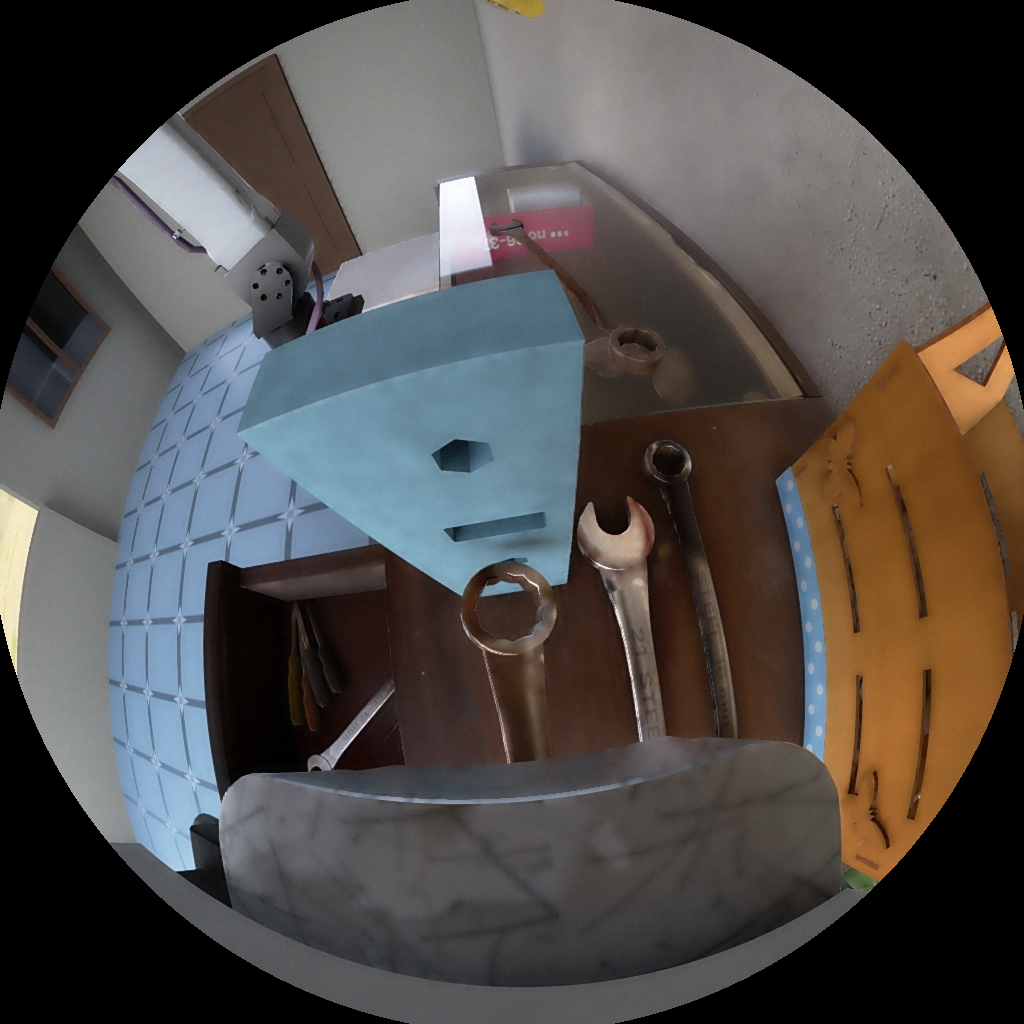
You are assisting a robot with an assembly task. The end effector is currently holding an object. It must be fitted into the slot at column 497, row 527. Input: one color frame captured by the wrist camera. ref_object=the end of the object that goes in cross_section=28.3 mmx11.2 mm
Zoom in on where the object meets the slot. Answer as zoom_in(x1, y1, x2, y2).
zoom_in(350, 450, 670, 770)
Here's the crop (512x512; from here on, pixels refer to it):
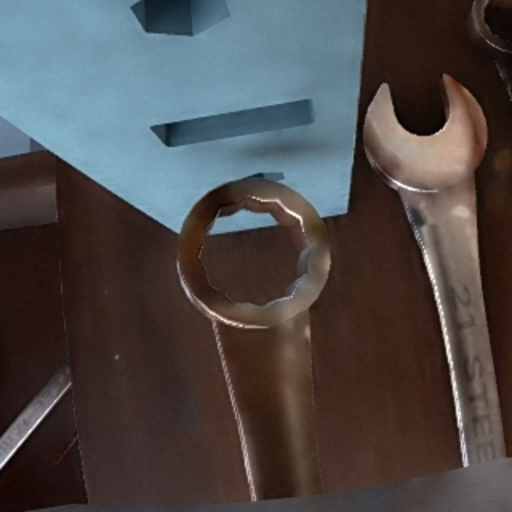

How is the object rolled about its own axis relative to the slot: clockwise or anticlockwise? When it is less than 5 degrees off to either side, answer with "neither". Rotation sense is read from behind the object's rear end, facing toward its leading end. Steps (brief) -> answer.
Across its leading end, its midline runs from [212, 187] to [272, 181]
Matched to the slot, that would run from [212, 189] to [272, 179]
So it's rolled about 15° clockwise
Answer: clockwise

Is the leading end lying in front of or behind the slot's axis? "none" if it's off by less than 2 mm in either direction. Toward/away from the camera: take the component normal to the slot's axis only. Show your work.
Leading end at [242, 184], slot at [235, 124]
Gap along the axis ≈ 7.6 mm
Pushed straight in, it lands at [238, 149]
Its miss has a component of 25.0 px away from the viewer
Scale that way ≈ 1.7 px/mm
Offset = 25.0 / 1.7 = 14.7 mm
Answer: behind

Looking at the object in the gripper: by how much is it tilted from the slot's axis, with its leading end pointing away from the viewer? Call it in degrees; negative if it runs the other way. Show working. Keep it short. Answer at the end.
If it were straight, the object would be seen about 75° from end-on
It's seen about 75° from end-on
Its rear end leans 75 - 75 = 0°
Answer: 0

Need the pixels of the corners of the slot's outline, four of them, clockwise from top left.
[147, 126], [314, 97], [316, 122], [167, 148]

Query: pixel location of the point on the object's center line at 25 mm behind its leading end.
[259, 305]

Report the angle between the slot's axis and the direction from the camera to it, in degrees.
69

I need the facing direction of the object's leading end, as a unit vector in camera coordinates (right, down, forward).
[-0.14, -0.91, 0.40]

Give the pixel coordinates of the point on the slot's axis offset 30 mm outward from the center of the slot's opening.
[256, 286]

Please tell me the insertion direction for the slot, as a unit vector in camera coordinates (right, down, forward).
[-0.13, -0.91, 0.39]

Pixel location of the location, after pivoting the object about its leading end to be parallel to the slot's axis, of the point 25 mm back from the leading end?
[258, 305]
